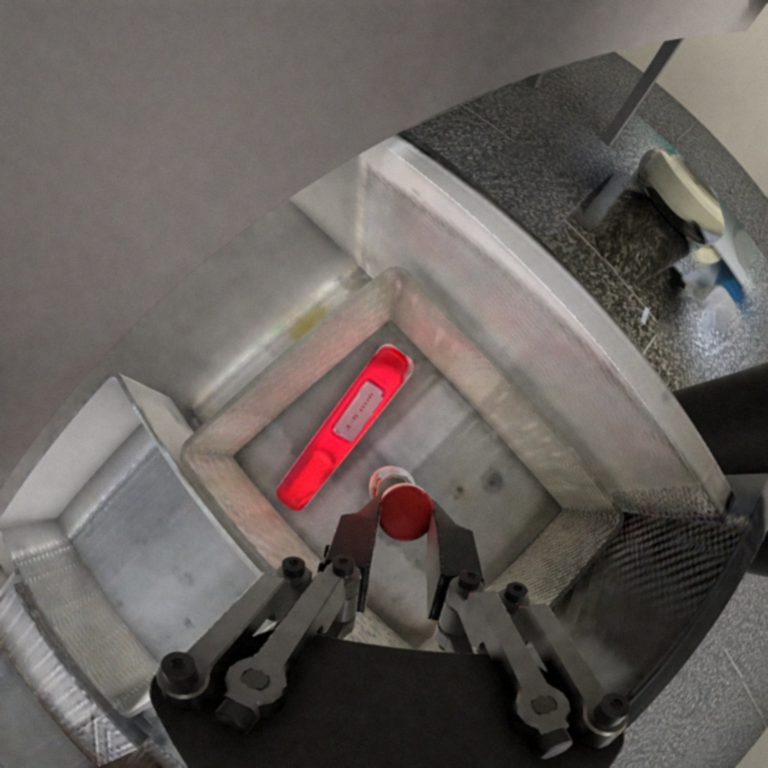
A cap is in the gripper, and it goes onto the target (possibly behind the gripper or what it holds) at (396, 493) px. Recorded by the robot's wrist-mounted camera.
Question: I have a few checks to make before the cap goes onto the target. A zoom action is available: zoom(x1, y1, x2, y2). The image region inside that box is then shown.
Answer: zoom(340, 440, 460, 560)
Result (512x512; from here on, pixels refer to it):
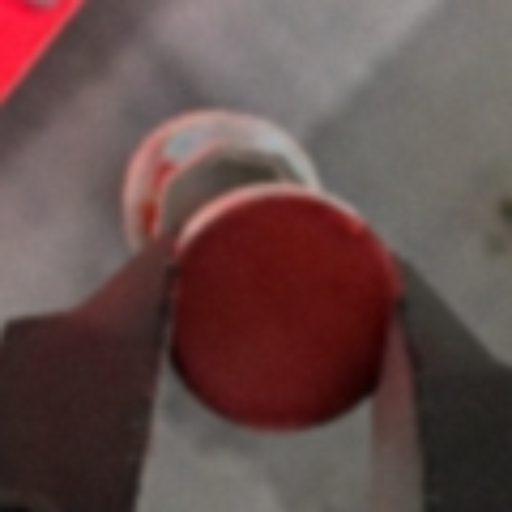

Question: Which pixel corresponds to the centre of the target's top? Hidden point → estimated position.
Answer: (239, 228)

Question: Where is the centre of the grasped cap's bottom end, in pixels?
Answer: (275, 295)

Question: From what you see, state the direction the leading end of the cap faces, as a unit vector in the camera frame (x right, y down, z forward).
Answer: [-0.01, 0.15, 0.99]

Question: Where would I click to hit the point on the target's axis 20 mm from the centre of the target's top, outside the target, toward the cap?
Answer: (254, 247)

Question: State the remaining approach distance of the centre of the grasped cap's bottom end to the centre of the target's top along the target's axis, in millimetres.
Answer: Unclear when looking along the axis: probably 2 to 20 mm. A side view would settle it.

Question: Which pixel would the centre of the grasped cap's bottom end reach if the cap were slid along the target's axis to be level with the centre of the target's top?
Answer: (268, 284)

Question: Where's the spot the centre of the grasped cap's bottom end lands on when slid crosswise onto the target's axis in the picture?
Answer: (244, 235)

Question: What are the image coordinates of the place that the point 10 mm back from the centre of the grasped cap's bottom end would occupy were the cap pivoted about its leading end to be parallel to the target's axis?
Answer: (285, 308)

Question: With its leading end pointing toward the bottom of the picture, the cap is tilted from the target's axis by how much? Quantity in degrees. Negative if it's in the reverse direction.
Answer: -3

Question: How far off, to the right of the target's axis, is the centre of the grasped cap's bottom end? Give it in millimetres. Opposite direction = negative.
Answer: +3.1

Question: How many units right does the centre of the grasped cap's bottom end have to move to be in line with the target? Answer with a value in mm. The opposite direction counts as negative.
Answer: -3.1

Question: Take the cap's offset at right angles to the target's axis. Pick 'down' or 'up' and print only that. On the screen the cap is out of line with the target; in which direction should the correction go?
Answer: up

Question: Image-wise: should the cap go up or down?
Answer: Up
